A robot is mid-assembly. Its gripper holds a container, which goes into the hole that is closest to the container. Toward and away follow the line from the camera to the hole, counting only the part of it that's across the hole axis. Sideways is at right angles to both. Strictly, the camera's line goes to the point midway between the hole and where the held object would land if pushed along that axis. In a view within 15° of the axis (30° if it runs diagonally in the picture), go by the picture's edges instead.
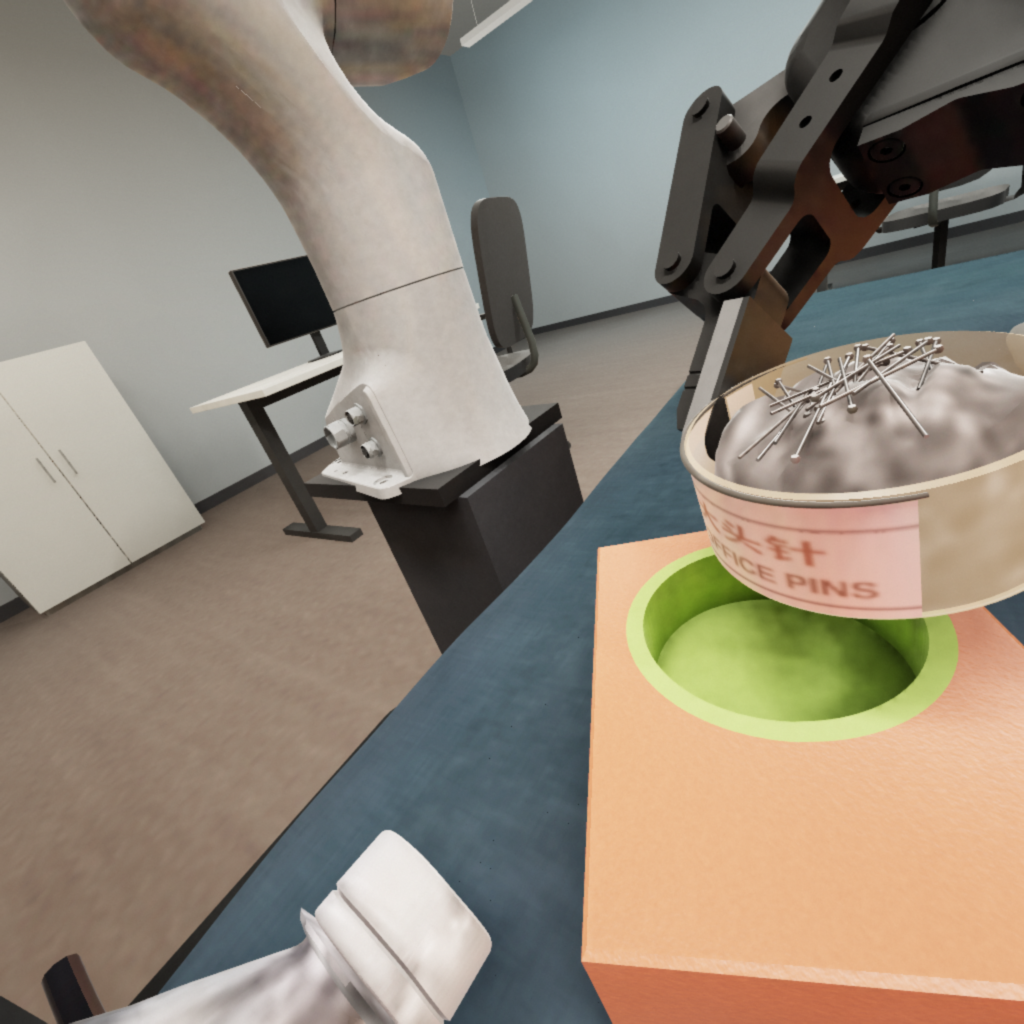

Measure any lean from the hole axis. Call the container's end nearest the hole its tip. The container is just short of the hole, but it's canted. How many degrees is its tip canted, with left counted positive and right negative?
-5°
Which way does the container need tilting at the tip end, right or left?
Left
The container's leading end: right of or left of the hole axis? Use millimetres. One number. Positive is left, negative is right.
-19
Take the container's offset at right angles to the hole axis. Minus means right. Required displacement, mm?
19 mm
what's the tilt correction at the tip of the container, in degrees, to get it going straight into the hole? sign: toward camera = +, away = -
+5°
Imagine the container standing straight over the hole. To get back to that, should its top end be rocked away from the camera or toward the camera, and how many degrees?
Away from the camera, 5 degrees.
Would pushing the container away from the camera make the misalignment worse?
No
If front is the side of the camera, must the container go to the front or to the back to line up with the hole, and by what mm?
To the back, 1 mm.
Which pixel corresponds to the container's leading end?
(861, 513)
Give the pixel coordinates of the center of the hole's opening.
(768, 616)
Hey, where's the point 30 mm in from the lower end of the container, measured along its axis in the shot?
(847, 376)
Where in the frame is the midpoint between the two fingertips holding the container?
(863, 467)
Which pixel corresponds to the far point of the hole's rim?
(771, 546)
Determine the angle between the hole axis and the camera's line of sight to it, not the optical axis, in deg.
48 deg
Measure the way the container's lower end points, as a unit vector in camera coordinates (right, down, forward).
[0.40, 0.80, 0.45]
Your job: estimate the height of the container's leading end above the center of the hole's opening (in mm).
30 mm
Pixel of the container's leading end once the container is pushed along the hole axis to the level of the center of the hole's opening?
(860, 626)
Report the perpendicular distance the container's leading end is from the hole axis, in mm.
19 mm
